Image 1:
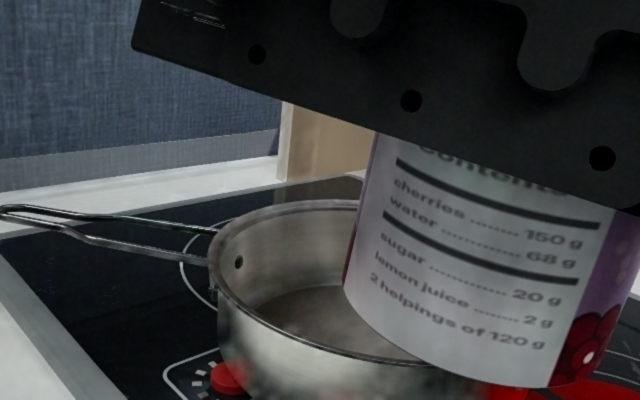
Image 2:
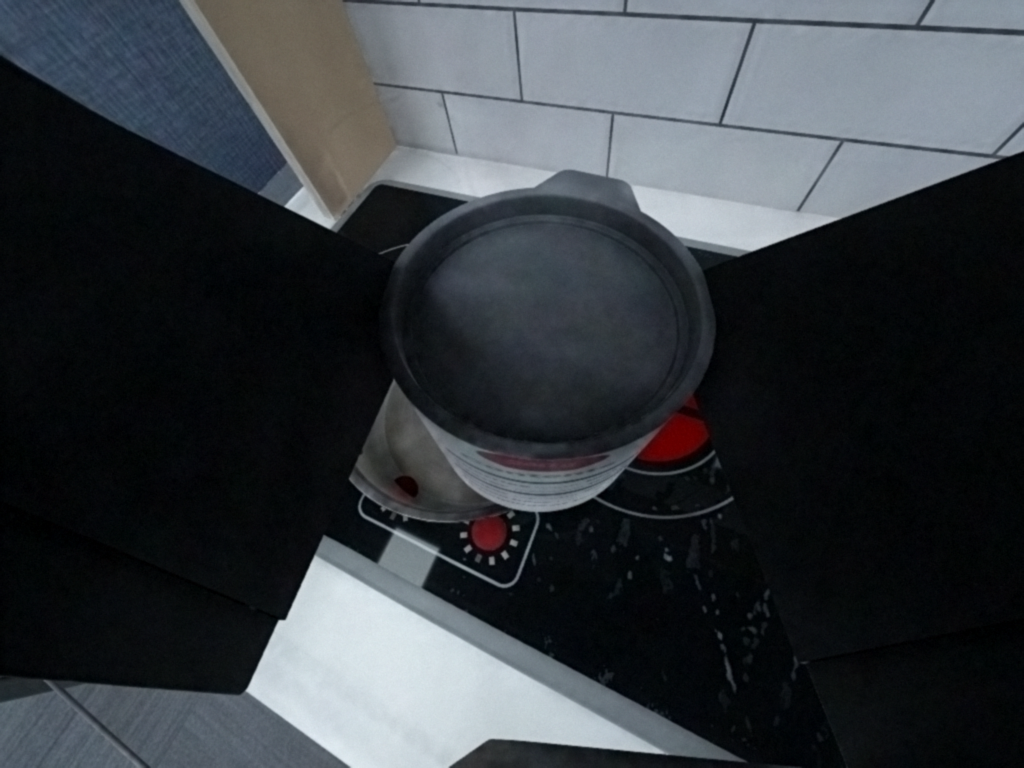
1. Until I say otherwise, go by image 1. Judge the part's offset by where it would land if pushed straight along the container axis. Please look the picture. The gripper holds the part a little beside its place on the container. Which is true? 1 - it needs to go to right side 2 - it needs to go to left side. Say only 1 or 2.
2

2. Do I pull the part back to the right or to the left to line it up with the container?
left

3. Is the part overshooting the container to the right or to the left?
right

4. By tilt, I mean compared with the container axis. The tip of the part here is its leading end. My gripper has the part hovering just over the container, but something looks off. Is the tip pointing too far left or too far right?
Too far left.

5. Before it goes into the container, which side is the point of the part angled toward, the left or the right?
It's angled toward the left.

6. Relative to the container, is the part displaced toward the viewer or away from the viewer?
Toward the viewer

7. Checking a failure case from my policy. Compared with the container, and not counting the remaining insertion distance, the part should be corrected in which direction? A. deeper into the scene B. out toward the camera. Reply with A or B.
A

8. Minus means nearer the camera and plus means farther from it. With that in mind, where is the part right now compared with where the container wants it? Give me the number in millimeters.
-20.3 mm
